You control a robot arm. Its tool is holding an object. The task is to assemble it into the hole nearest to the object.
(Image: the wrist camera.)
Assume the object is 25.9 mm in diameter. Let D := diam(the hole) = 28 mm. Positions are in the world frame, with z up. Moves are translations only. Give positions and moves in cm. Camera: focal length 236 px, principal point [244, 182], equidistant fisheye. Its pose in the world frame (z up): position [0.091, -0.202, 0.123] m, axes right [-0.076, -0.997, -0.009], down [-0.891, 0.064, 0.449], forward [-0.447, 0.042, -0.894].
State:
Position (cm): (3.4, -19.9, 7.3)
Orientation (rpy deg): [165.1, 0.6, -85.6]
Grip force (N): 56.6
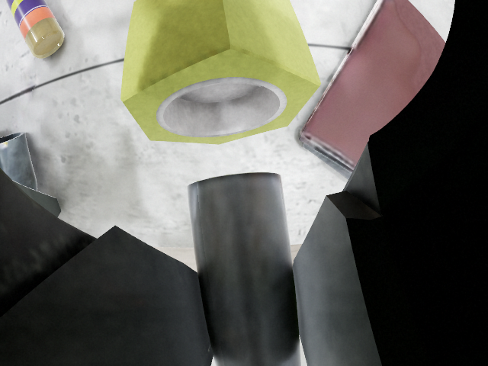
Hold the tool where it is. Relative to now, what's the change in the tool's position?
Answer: (0.0, 0.0, 0.0)
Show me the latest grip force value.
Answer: 56.6 N
